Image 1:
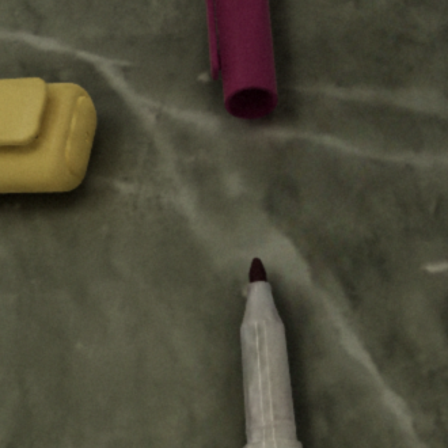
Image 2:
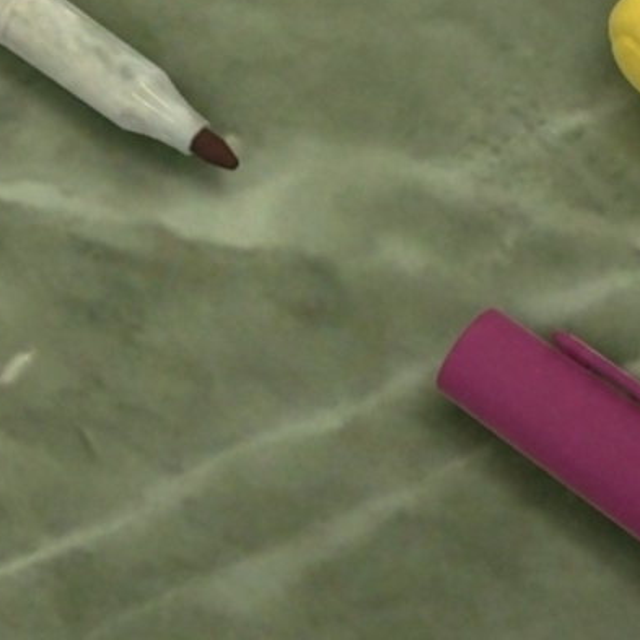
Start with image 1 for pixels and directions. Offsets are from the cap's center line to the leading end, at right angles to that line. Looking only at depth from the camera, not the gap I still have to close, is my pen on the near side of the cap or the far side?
It's on the far side.
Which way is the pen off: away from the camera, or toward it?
away
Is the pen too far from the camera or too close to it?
Too far from the camera, by 1.7 mm.
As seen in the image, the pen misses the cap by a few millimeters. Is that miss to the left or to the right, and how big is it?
To the left, 1.8 mm
